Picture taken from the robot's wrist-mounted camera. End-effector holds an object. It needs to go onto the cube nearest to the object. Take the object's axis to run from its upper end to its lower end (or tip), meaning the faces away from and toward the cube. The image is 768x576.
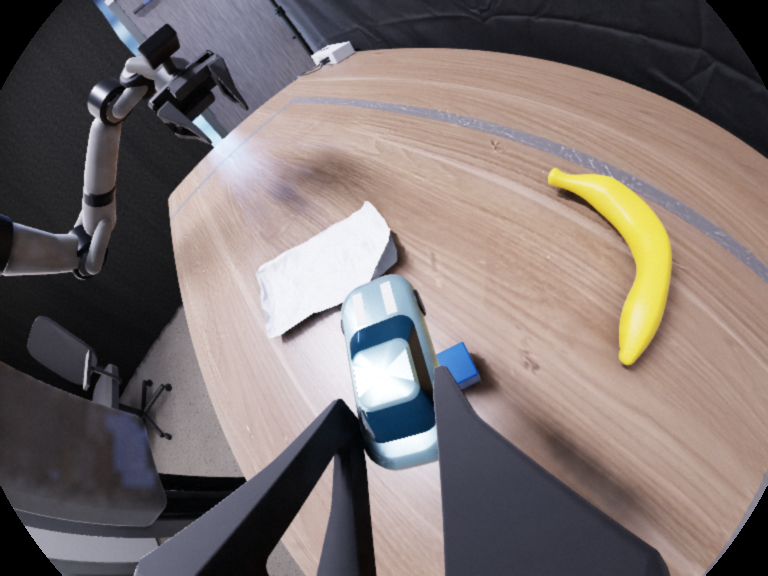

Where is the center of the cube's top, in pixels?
(453, 365)

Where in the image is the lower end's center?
(399, 370)

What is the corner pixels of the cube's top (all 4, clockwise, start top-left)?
(428, 357), (462, 340), (479, 373), (443, 391)

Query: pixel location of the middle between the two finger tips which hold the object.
(394, 396)

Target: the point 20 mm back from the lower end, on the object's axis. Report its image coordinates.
(379, 354)

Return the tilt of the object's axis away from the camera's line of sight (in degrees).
24°

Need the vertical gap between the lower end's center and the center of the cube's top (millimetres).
88.0 mm

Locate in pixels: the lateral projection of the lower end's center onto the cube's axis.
(418, 315)

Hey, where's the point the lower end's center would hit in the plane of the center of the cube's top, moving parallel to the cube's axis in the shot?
(443, 397)

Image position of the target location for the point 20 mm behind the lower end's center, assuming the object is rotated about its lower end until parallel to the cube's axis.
(379, 356)

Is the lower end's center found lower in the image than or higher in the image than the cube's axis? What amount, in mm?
lower, 21.0 mm

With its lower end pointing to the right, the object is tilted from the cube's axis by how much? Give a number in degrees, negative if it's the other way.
0

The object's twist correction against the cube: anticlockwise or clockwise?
The twist correction is anticlockwise.

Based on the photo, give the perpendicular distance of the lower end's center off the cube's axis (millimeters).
22.5 mm
